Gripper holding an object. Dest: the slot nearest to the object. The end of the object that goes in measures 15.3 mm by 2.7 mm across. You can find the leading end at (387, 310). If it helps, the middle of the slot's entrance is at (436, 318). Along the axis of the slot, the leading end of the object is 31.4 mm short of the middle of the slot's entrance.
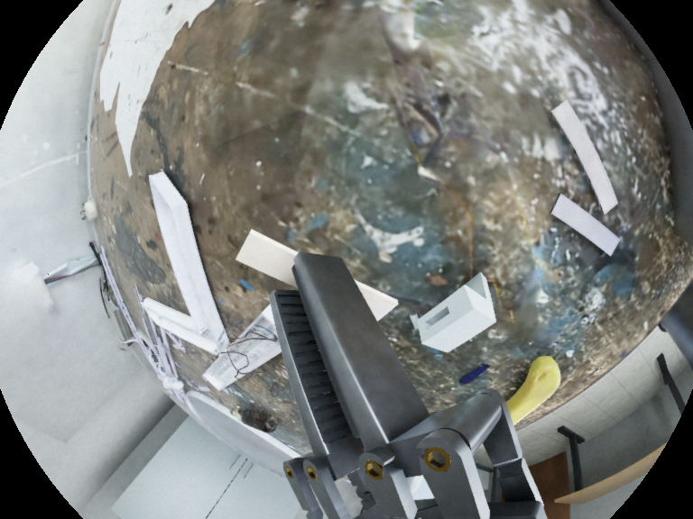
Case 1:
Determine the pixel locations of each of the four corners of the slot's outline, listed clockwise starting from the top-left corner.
(424, 322), (447, 306), (449, 313), (426, 329)

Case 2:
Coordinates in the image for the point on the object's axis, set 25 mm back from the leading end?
(345, 292)

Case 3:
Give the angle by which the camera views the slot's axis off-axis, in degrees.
44°

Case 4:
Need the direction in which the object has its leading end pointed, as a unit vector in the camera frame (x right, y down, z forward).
[0.83, 0.43, 0.36]

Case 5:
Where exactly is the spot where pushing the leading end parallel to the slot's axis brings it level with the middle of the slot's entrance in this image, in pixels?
(429, 328)

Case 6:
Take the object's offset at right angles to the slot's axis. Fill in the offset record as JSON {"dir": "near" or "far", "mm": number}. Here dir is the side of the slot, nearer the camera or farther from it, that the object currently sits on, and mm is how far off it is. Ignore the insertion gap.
{"dir": "far", "mm": 2.0}

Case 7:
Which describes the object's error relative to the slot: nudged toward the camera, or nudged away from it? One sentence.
It's nudged away from the camera.

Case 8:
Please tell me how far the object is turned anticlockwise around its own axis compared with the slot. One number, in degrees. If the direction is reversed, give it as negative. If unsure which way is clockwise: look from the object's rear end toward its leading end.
+3

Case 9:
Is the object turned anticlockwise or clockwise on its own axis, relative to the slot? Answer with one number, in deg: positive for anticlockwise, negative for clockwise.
+3
